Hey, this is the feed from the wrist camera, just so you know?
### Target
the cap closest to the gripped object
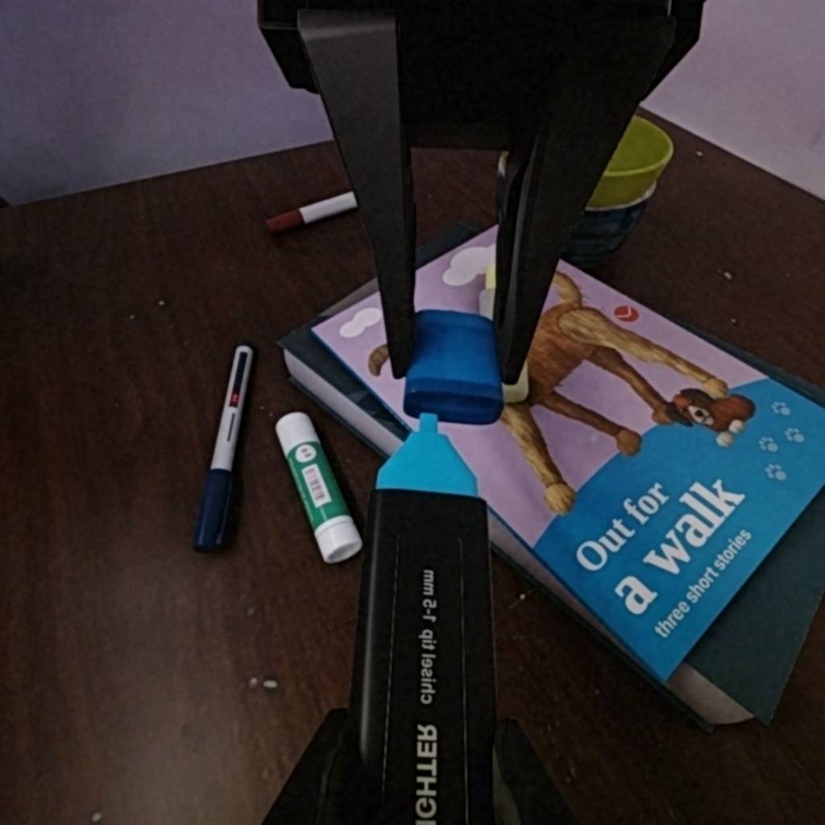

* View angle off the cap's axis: 54°
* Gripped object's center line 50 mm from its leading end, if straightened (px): (423, 618)
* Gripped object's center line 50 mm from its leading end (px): (423, 619)
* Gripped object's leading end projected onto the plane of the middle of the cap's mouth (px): (428, 403)
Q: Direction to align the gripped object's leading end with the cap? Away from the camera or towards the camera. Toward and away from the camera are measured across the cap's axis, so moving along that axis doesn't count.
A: Away
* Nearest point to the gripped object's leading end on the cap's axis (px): (453, 418)
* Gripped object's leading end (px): (428, 413)
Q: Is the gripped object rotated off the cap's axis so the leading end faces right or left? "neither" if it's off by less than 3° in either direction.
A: neither
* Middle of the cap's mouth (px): (453, 408)
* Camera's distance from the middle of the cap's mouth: 12.4 cm
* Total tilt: 1°
